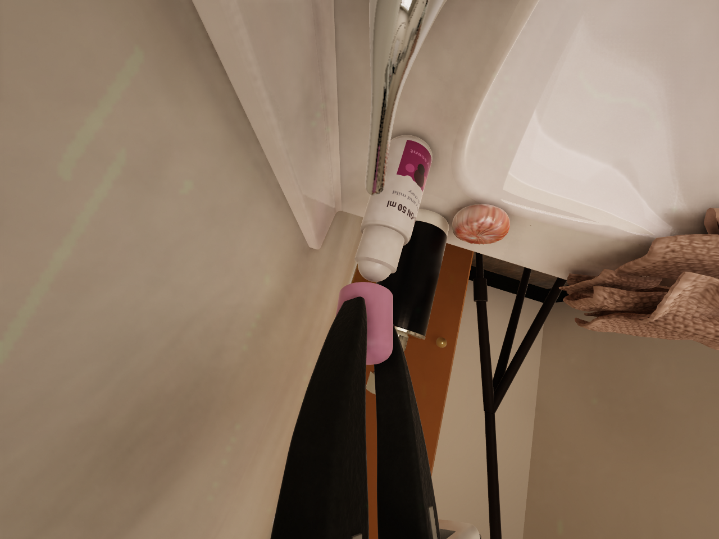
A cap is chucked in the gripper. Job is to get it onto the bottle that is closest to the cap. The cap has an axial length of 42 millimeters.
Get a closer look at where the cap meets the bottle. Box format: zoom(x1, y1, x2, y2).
zoom(320, 260, 420, 360)
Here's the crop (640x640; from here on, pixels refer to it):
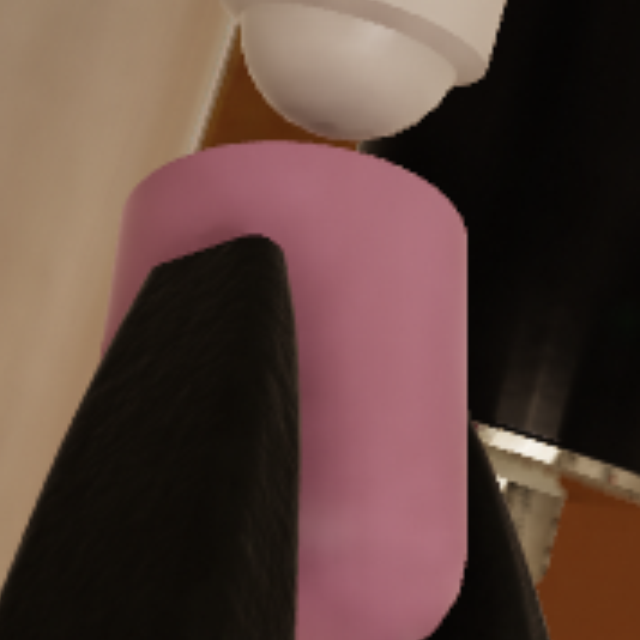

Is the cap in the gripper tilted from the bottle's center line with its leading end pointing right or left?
left

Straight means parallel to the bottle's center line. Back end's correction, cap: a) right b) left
b

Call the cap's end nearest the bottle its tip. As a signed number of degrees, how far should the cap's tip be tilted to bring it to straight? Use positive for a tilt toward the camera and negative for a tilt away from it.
+23°

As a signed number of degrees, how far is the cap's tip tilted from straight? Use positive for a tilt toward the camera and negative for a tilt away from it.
-23°
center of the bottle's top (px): [321, 132]
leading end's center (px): [292, 237]
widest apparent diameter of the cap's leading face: 346 px
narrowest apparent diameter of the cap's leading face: 178 px
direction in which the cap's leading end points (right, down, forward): [0.08, -0.79, 0.61]
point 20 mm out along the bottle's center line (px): [268, 312]
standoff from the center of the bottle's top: 12 mm
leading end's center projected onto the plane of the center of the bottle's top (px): [323, 134]
